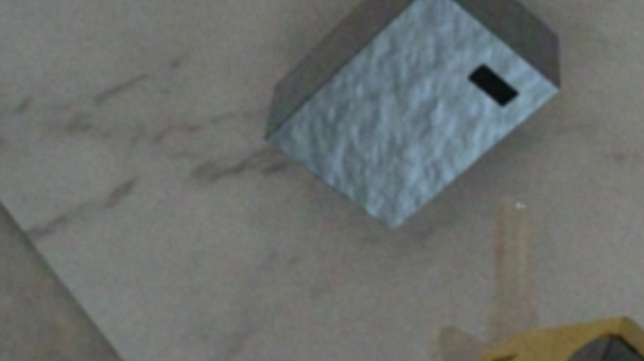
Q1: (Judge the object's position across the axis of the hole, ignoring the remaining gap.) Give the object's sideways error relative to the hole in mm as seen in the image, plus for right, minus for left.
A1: +2.9 mm

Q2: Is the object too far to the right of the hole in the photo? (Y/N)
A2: Y

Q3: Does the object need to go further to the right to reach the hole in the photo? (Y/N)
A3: N

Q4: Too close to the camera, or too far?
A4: Too close.

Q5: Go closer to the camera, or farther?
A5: Farther.

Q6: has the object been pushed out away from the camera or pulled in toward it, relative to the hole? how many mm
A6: pulled in toward the camera, 2.6 mm
